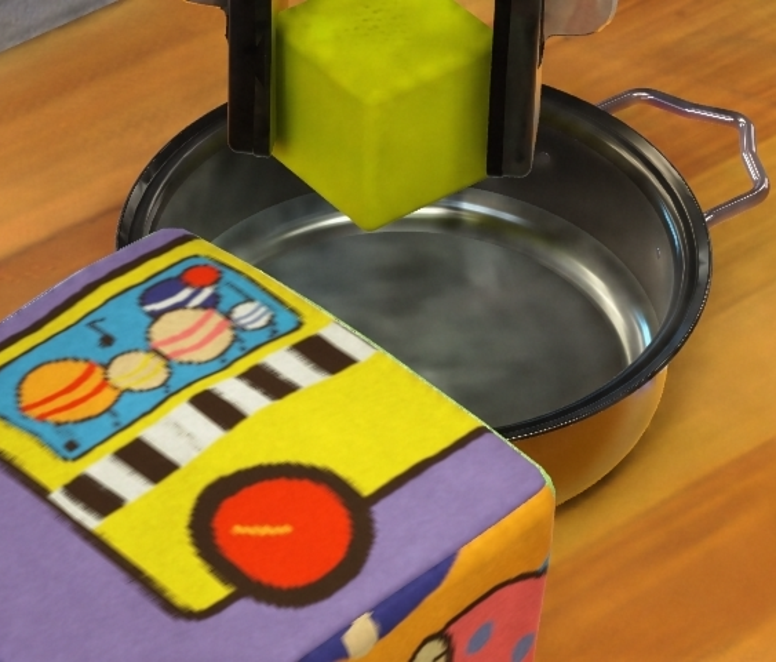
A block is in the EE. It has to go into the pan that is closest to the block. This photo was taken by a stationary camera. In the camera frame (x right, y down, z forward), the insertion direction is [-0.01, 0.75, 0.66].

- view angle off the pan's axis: 50 degrees
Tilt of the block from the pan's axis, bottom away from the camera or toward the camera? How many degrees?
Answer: toward, 1 degree
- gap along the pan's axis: 6.4 mm
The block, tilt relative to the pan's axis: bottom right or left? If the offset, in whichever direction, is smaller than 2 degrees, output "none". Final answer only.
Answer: none
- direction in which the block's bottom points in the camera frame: [-0.01, 0.76, 0.65]
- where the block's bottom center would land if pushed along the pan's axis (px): [382, 194]
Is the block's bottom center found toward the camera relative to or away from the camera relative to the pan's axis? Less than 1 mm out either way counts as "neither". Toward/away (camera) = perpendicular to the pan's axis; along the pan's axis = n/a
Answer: away
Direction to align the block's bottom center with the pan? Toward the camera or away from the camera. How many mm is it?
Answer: toward, 12.7 mm
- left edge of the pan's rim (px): [126, 236]
